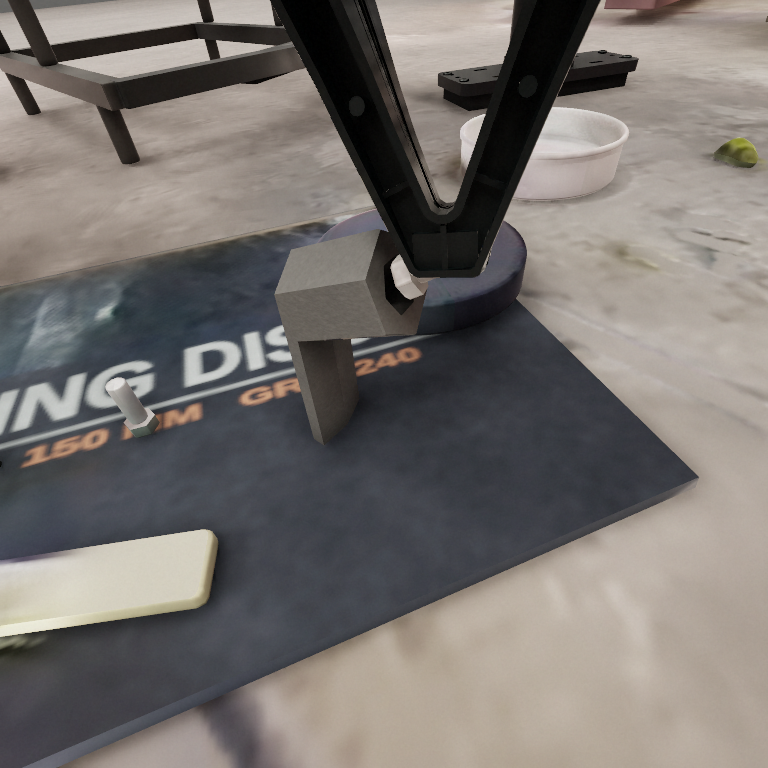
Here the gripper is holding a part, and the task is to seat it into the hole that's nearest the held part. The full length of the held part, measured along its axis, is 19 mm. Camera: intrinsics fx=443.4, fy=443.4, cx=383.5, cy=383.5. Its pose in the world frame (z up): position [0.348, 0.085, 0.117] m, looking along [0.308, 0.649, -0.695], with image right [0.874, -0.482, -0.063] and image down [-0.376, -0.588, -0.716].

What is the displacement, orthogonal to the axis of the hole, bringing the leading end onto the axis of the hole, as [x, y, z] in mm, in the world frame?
[4.1, 1.5, -3.1]

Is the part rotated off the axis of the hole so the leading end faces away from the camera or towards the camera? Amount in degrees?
towards, 8 degrees

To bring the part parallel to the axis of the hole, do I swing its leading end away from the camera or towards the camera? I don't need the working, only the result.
away

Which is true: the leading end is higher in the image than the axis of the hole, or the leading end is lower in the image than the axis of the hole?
higher

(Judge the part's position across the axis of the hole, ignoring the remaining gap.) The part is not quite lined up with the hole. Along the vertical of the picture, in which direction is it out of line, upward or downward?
Upward

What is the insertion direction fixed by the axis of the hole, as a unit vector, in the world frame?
[-0.54, 0.77, -0.34]

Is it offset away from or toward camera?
Toward

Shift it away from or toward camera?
Away

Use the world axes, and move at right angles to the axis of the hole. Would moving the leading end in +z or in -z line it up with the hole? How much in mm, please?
-z, 3.1 mm

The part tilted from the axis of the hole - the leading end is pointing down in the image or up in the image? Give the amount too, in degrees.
down, 12 degrees

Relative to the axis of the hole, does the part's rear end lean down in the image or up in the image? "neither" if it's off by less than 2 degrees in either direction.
up
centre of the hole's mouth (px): (399, 284)
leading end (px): (400, 278)
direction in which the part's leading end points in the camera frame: [-0.84, 0.24, 0.49]
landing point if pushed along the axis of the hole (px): (385, 281)
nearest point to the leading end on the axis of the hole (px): (414, 282)
